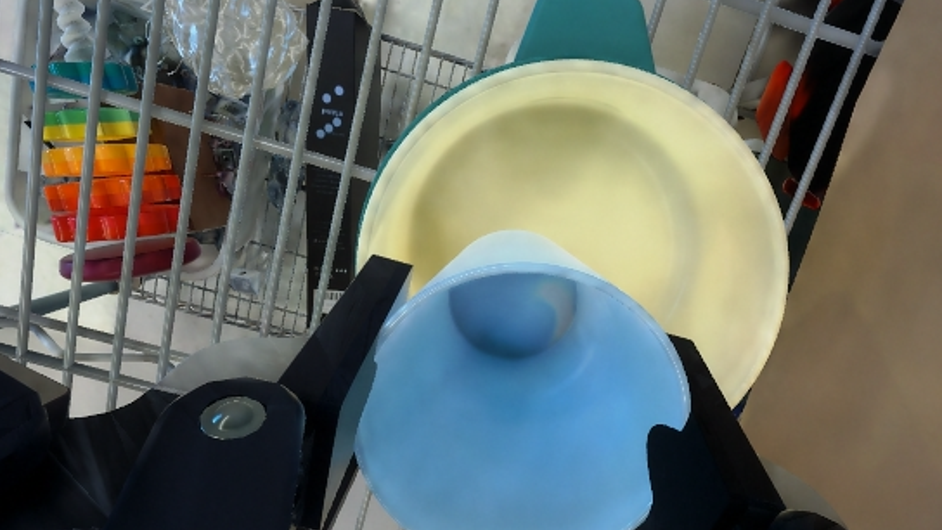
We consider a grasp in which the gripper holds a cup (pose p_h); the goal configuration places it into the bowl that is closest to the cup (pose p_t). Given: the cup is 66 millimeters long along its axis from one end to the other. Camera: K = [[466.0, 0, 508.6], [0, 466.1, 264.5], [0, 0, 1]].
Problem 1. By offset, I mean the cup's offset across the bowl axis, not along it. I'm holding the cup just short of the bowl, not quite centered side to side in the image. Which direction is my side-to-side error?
Leftward.
